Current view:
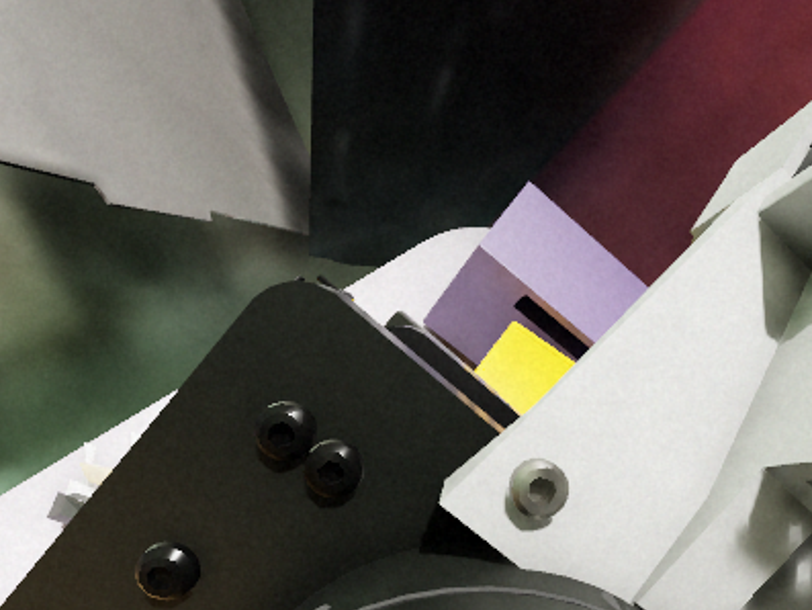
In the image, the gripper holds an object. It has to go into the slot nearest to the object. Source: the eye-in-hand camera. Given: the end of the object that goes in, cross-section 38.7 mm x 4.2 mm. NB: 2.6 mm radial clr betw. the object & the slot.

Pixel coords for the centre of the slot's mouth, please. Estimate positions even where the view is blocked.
[565, 338]

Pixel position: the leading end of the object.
[556, 352]

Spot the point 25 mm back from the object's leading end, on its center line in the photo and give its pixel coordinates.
[523, 402]

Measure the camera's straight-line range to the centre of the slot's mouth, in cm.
19.8 cm

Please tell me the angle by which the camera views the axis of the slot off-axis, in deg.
50°

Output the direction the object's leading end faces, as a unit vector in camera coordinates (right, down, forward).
[0.50, -0.71, 0.50]

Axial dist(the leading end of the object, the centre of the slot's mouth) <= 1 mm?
No

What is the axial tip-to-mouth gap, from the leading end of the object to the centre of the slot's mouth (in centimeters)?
0.7 cm

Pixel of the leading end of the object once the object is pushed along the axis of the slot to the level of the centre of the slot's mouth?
[564, 338]

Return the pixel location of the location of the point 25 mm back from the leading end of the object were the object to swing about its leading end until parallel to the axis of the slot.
[527, 404]

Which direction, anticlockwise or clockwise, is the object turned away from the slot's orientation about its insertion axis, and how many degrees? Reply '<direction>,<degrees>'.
anticlockwise,12

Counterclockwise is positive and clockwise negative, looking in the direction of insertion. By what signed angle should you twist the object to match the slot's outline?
-12°

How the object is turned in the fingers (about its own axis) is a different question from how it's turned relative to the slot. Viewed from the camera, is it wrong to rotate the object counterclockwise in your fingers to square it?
Yes

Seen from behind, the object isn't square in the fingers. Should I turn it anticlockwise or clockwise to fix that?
clockwise

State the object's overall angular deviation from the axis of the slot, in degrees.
3°
